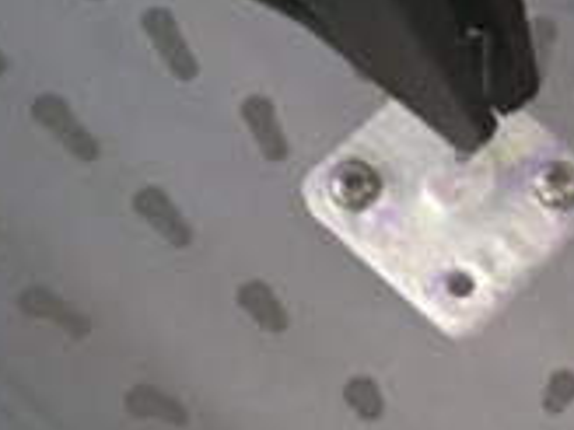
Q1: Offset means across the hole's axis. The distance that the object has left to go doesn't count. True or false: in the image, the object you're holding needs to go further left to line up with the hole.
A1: True
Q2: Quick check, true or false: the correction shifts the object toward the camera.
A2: True
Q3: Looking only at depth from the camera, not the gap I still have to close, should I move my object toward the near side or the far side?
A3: Toward the near side.
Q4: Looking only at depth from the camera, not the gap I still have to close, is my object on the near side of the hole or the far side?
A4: It's on the far side.
